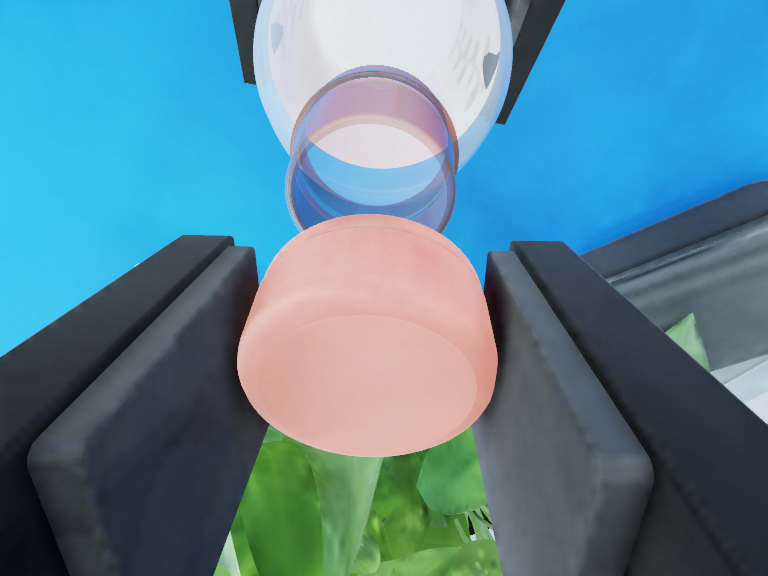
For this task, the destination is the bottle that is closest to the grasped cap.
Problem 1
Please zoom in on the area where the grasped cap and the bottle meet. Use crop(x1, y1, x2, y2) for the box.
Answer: crop(160, 0, 610, 450)
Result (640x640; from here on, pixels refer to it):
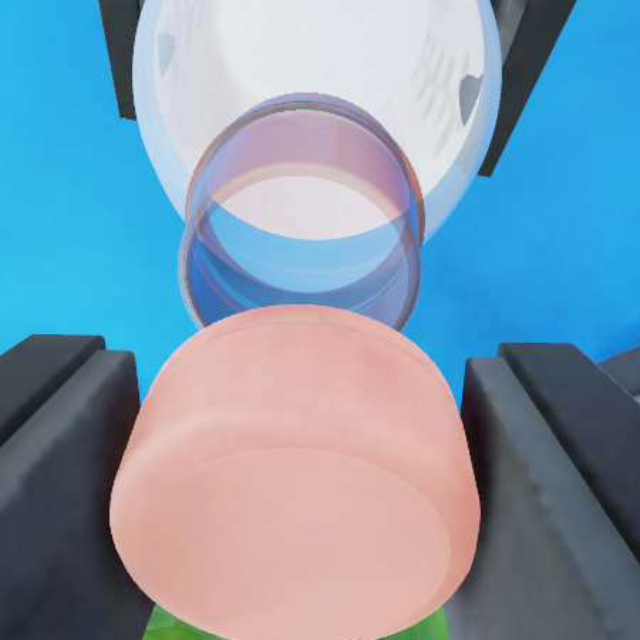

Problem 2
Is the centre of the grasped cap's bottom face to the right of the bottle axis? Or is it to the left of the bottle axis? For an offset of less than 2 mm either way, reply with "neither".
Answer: neither

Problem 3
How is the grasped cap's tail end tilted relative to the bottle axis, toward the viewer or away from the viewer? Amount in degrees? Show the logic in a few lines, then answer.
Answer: If it were straight, the grasped cap would be seen about 41° from end-on
It's seen about 42° from end-on
Its tail end leans 42 - 41 = 1° away from the viewer, so its leading end points toward the viewer
=> 1° away

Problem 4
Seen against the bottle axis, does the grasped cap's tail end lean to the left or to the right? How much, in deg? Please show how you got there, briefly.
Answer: Leading end at (302, 434)
10 mm back along its center line: (297, 513)
If it were straight, that would be at (296, 511)
The difference has a component of 0.7 px to the right
At about 11.85 px/mm, that's 0.7 / 11.85 = 0.1 mm
Its tail end leans asin(0.1 / 10) = 1° that way, so its leading end points to the left
=> 1° right

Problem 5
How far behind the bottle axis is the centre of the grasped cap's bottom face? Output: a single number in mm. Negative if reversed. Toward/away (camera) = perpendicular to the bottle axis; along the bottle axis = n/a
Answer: 9.0

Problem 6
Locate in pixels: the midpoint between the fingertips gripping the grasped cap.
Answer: (300, 482)

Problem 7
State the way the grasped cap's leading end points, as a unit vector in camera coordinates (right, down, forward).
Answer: [0.02, -0.64, 0.77]

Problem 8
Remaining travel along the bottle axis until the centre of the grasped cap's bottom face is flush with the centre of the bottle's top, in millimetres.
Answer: 13.4 mm

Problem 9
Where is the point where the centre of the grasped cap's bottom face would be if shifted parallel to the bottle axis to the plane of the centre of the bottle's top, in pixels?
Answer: (307, 356)

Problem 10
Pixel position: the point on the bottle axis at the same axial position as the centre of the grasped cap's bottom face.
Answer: (292, 356)
